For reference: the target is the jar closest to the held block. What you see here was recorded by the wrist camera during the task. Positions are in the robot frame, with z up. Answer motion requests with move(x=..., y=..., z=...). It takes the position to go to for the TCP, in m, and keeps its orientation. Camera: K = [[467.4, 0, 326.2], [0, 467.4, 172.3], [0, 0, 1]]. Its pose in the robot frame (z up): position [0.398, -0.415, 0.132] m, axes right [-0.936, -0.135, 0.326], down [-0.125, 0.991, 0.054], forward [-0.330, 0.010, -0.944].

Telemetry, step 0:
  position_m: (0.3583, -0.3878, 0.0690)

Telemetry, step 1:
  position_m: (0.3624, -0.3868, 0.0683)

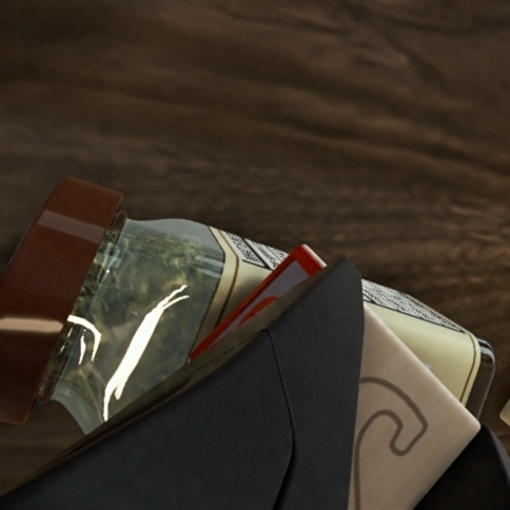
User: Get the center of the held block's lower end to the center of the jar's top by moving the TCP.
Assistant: move(x=0.3600, y=-0.3772, z=0.0665)
